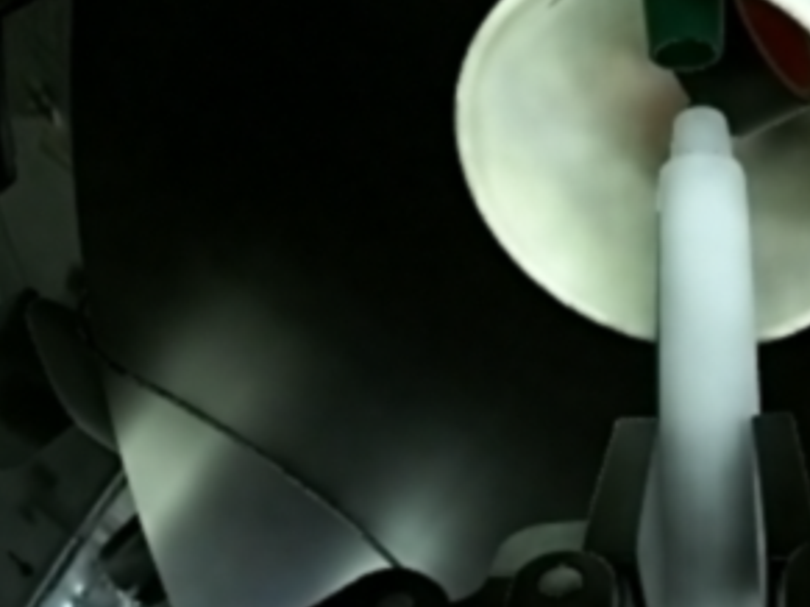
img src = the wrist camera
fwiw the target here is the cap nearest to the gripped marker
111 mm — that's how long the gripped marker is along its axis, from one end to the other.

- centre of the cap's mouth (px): (685,55)
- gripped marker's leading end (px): (700,97)
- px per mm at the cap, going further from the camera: 2.1
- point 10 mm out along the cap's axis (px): (686,95)
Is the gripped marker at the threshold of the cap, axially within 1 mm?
no
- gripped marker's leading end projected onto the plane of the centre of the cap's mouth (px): (698,61)
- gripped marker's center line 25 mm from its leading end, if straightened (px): (703,206)
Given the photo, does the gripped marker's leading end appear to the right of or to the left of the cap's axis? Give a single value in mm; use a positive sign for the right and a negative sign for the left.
2.8
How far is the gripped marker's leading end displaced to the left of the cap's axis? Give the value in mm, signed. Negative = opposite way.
-2.8
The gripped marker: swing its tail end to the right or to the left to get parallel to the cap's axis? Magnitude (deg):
1° right
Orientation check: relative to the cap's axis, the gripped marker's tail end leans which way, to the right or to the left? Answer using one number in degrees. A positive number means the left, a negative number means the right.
1
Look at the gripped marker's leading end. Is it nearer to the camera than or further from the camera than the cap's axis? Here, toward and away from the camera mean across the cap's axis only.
further
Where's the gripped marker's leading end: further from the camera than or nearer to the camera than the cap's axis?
further
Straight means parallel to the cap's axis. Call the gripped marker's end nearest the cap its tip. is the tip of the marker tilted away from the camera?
yes
